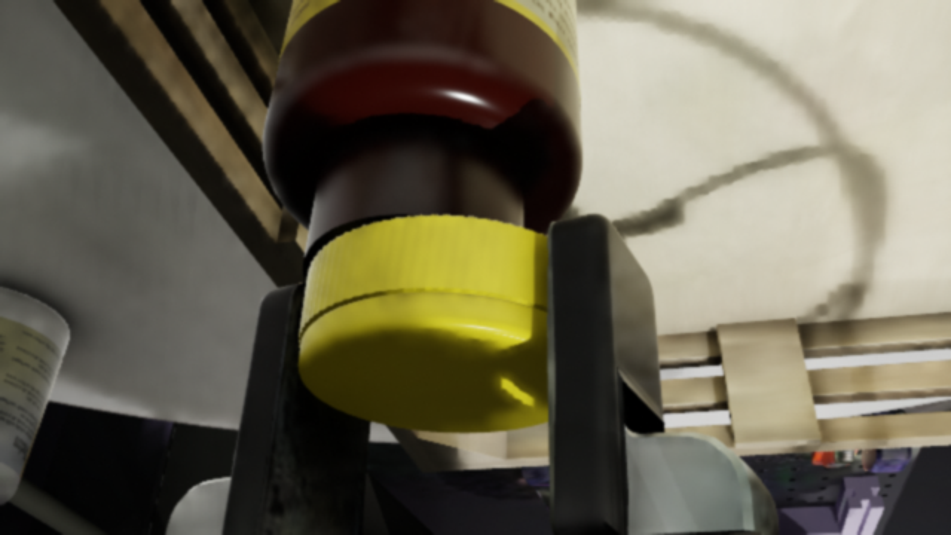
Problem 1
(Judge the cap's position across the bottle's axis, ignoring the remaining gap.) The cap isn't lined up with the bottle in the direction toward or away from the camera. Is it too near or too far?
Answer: Too near

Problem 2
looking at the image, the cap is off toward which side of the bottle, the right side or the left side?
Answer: the right side

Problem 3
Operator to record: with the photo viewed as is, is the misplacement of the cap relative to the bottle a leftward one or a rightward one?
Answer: Rightward

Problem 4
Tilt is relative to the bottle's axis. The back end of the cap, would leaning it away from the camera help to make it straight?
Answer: No
